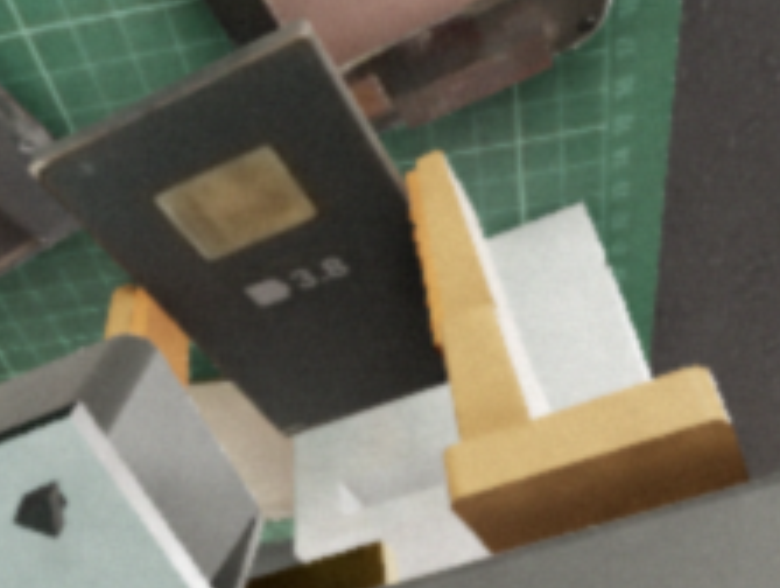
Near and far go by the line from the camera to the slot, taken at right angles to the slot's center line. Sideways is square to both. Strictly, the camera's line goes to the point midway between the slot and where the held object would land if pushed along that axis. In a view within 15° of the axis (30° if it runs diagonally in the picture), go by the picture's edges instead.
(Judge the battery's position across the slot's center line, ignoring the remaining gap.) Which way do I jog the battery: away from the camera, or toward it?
away
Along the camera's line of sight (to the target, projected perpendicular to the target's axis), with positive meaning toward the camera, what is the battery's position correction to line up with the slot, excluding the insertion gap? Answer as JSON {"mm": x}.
{"mm": -2.5}
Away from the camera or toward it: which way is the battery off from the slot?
toward
